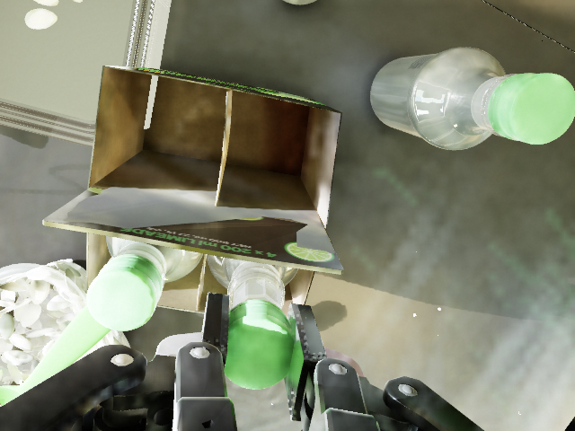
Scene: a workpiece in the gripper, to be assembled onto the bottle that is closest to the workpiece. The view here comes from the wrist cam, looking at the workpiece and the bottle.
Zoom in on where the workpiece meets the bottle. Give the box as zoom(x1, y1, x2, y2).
zoom(190, 270, 320, 400)
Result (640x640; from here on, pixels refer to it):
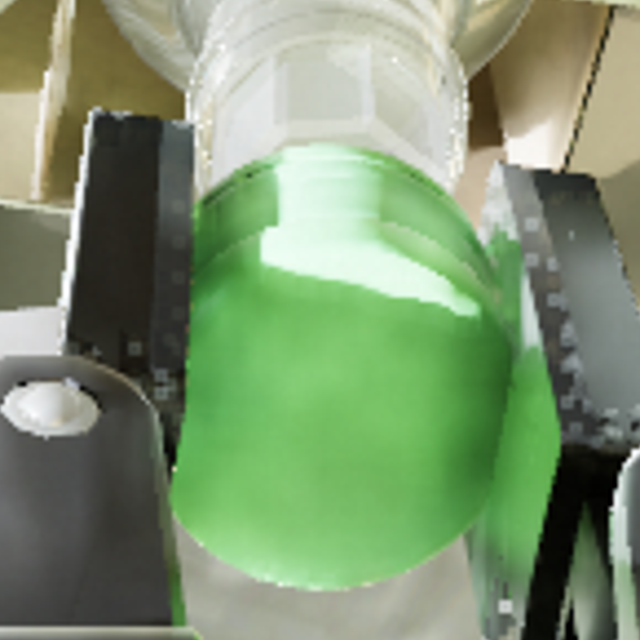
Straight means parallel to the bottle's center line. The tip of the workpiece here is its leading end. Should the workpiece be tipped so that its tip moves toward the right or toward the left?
Its tip should move toward the right.
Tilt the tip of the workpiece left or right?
Right
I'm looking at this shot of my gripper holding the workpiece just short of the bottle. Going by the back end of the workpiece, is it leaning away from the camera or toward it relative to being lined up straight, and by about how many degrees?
Toward the camera, 5°
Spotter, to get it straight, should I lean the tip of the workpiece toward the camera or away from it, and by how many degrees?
Toward the camera, 5°
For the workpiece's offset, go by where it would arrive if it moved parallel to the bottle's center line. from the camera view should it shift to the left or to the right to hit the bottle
to the right
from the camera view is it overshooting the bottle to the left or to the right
to the left
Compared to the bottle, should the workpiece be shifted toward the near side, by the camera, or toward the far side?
Toward the far side, 2.1 mm.
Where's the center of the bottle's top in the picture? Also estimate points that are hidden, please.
x=331, y=227
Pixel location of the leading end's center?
x=323, y=303
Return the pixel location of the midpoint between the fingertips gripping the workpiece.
x=325, y=261
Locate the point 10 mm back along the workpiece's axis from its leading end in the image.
x=329, y=369
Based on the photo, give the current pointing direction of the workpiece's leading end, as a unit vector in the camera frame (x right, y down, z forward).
[-0.11, -0.21, 0.97]
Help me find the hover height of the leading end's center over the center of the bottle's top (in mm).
14.8
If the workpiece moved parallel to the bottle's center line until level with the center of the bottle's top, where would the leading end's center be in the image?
x=320, y=203
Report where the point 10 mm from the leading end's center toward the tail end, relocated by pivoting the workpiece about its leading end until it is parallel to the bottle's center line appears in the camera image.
x=325, y=380
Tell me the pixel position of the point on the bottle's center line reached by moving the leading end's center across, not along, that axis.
x=335, y=328
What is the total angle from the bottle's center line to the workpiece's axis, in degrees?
5
